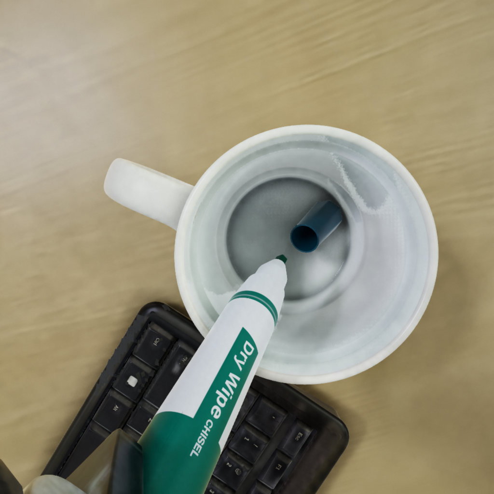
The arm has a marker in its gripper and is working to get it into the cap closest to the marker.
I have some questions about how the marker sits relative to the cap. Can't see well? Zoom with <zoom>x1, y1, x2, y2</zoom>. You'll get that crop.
<zoom>230, 180, 330, 280</zoom>
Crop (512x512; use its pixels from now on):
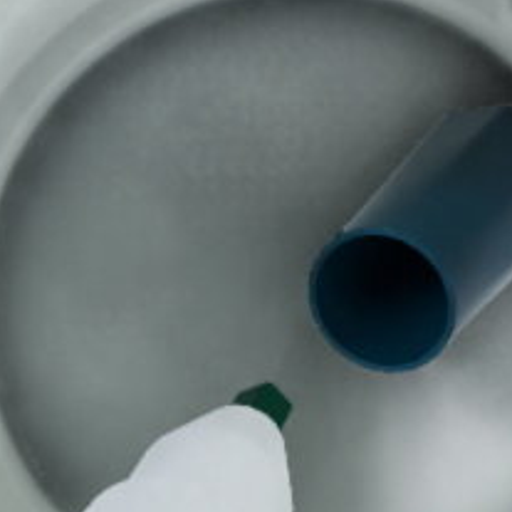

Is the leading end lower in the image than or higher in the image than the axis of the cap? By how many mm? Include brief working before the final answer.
Leading end at [261, 397], cap at [380, 301]
Gap along the axis ≈ 29.0 mm
Pushed straight in, it lands at [385, 270]
Its miss has a component of 30.8 px toward the top of the picture
Scale that way ≈ 10.0 px/mm
Offset = 30.8 / 10.0 = 3.1 mm
Answer: 3.1 mm higher

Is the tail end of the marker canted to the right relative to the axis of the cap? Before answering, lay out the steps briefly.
Leading end at [261, 397]
10 mm back along its center line: [226, 462]
If it were straight, that would be at [210, 449]
The difference has a component of 15.7 px to the right
At about 12.22 px/mm, that's 15.7 / 12.22 = 1.3 mm
Its tail end leans asin(1.3 / 10) = 7° that way, so its leading end points to the left
Answer: yes

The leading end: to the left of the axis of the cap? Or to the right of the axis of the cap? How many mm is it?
0.2 mm right

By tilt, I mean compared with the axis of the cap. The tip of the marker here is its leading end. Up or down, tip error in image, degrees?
Up 5°

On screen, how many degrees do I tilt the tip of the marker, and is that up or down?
5°, down

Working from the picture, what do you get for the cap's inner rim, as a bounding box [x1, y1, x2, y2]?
[315, 234, 448, 365]

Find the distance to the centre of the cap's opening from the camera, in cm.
20.1 cm

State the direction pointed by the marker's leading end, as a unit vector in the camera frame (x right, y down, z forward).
[0.34, -0.48, 0.81]

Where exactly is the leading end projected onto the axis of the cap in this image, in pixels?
[257, 430]
